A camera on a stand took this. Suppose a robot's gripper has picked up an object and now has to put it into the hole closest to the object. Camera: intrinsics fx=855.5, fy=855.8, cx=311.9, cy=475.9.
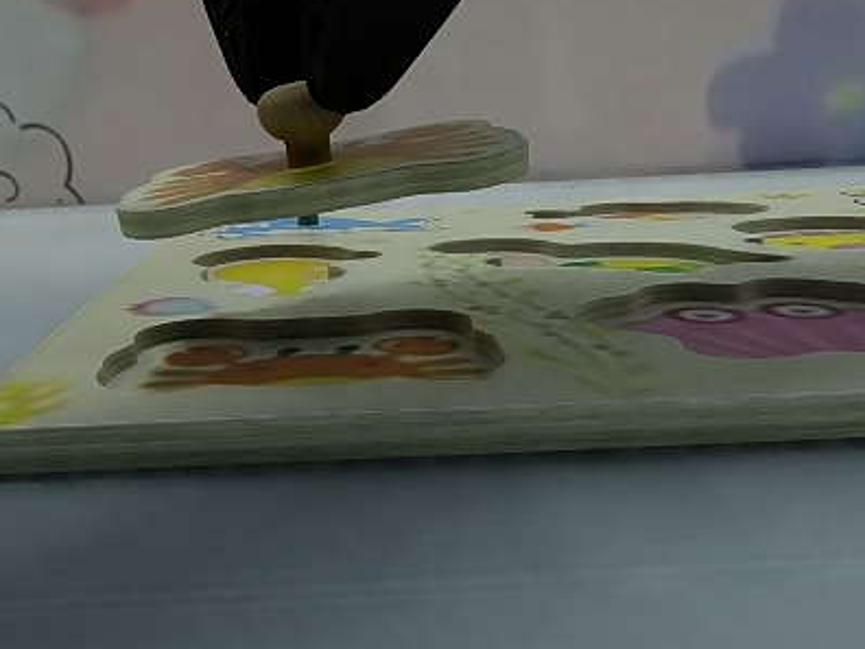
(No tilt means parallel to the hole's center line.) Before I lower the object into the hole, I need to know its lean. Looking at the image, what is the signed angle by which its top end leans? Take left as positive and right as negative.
6°
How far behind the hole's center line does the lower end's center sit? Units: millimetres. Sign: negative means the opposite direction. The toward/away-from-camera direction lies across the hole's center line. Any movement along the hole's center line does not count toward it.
+6.7
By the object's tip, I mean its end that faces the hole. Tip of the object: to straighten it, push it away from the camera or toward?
Toward
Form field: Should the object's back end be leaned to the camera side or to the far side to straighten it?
The back end should be leaned 5° to the far side.
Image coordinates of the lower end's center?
(320, 185)
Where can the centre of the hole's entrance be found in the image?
(301, 344)
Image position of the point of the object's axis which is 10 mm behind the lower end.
(310, 116)
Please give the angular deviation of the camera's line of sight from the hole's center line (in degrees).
76°
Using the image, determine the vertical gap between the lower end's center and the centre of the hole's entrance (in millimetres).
23.0 mm
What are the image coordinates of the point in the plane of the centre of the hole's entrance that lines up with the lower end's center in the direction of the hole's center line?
(327, 333)
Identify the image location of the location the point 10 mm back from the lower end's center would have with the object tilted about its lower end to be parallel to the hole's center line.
(317, 115)
